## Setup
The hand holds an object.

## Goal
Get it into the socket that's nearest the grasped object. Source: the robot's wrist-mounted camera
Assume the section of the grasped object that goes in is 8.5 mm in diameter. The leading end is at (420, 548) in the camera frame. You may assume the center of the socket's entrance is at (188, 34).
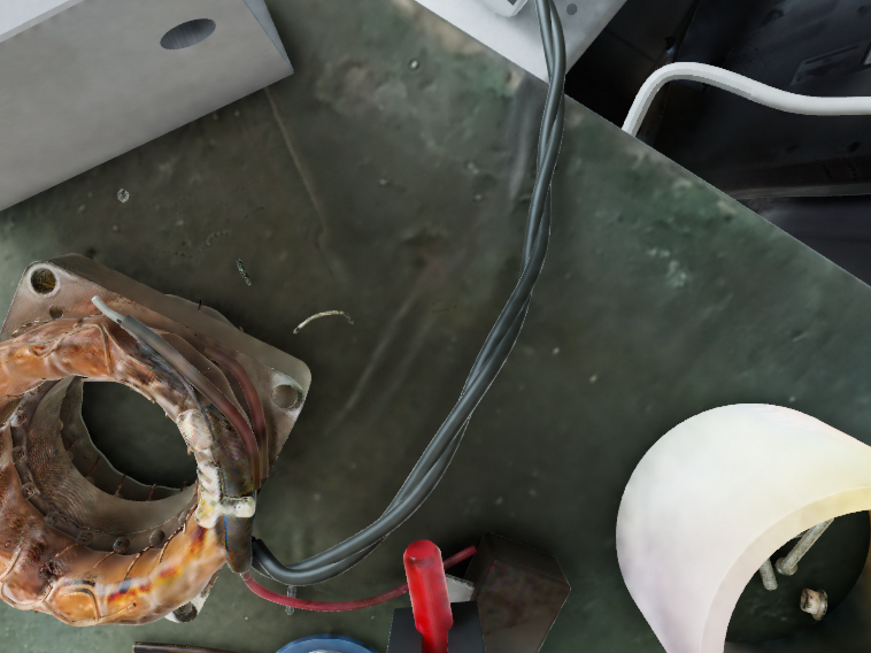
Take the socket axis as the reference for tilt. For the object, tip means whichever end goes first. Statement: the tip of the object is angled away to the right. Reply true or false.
true
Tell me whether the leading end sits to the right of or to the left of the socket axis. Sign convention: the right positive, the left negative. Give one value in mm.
0.0
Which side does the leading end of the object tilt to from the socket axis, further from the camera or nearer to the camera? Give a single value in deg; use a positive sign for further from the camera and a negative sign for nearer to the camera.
-5
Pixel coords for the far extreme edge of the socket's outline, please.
(193, 45)
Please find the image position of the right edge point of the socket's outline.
(216, 23)
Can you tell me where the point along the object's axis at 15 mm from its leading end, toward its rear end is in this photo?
(432, 607)
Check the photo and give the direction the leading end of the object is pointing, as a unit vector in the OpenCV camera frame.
[-0.19, -0.95, -0.24]
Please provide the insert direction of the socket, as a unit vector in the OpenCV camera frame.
[-0.39, -0.90, -0.17]
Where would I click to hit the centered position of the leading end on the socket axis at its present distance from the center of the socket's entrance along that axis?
(420, 548)
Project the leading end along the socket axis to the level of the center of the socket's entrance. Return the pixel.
(188, 34)
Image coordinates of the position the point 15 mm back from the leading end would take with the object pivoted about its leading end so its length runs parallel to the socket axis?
(446, 605)
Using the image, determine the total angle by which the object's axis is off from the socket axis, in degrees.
13
